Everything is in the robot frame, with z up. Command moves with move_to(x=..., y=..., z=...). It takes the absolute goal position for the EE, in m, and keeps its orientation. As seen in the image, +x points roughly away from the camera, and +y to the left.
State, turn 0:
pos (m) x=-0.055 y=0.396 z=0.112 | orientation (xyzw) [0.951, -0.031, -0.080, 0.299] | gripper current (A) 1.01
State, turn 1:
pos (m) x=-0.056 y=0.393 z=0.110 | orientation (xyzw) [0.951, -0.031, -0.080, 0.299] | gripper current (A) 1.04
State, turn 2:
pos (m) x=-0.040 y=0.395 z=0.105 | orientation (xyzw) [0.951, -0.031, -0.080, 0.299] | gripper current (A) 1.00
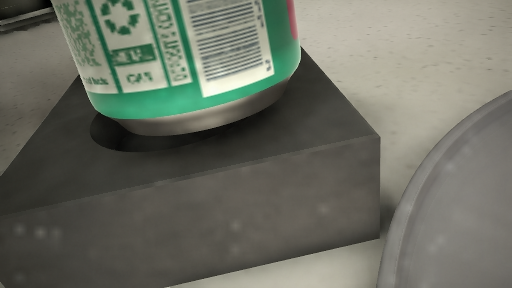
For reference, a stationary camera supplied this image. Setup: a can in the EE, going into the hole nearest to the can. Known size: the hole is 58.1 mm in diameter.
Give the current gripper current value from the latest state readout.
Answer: 1.00 A

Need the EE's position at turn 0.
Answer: x=-0.055 y=0.396 z=0.112

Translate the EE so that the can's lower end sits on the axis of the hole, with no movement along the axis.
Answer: move_to(x=-0.024, y=0.405, z=0.105)
